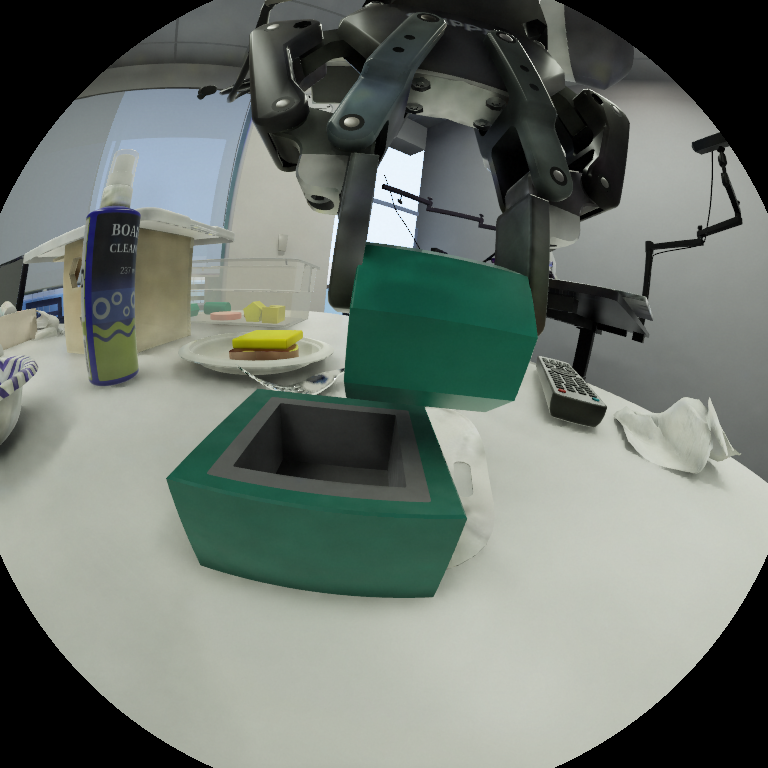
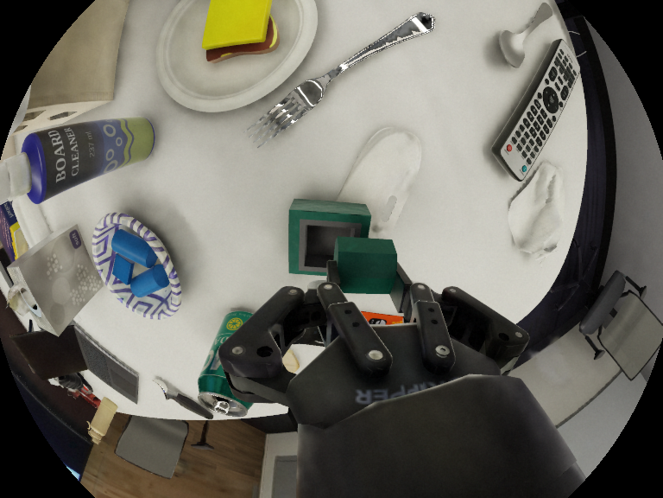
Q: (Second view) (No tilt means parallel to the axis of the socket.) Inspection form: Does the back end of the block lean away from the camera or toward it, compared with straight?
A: The back end leans 11.9° away from the camera.

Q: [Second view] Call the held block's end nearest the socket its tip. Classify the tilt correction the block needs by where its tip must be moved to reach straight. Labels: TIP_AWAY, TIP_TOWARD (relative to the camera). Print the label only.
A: TIP_AWAY

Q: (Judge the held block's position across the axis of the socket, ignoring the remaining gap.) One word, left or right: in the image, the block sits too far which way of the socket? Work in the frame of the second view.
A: right

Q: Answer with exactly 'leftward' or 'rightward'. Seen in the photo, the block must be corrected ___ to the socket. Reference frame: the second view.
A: leftward

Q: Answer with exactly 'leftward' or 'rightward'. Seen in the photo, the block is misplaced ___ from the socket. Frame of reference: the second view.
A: rightward

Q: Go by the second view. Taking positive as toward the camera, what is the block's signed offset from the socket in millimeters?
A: +3 mm

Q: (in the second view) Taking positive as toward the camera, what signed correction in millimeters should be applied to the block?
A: -3 mm
